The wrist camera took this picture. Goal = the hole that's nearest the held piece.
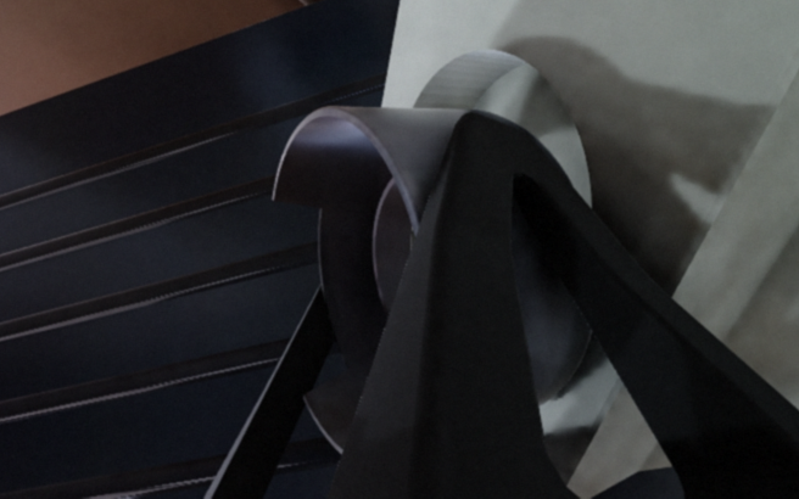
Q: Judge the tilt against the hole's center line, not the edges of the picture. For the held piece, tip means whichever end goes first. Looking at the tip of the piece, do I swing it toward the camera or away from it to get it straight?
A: Toward
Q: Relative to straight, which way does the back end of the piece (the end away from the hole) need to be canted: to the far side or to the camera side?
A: Far side
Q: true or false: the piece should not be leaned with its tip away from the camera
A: true
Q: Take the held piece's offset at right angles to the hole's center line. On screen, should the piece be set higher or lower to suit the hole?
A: higher
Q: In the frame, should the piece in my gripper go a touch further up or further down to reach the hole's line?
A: up
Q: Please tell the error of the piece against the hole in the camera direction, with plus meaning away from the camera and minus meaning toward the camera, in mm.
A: -1.8 mm
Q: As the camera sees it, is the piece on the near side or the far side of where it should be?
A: the near side
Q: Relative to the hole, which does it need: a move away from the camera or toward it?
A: away
